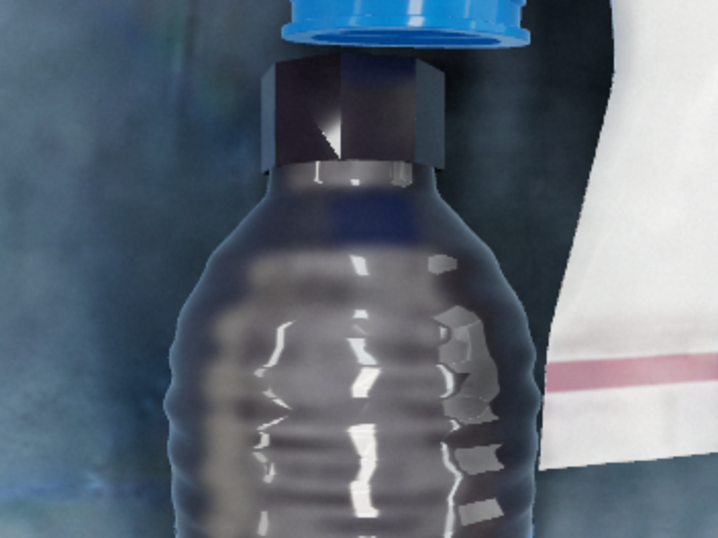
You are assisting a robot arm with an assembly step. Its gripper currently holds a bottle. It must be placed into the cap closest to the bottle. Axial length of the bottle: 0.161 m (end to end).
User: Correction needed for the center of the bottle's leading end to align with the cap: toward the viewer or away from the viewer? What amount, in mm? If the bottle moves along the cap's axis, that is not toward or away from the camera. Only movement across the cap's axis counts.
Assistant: Unclear from this view: somewhere between 16.0 mm toward and 2.0 mm toward. I'd look again from closer, or from another side.
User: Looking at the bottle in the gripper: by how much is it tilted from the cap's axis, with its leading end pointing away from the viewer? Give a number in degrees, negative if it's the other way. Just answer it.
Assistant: 10.7
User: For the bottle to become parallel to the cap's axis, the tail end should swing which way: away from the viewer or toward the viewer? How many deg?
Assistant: 10.7° away
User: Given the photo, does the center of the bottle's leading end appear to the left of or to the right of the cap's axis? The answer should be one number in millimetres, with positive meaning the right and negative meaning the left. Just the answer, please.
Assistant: -7.3
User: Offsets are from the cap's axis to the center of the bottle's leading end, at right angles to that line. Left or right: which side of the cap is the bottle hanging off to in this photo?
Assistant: left
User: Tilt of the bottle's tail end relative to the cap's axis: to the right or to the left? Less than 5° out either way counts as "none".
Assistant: none
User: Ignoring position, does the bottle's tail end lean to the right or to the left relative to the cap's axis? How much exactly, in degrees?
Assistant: 0.5° right
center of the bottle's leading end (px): (352, 73)
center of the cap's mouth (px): (405, 38)
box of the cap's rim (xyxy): [311, 29, 501, 45]
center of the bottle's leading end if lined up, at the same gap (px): (405, 71)
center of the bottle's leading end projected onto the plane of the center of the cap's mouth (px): (352, 42)
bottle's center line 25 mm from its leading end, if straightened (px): (351, 236)
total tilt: 10.7°
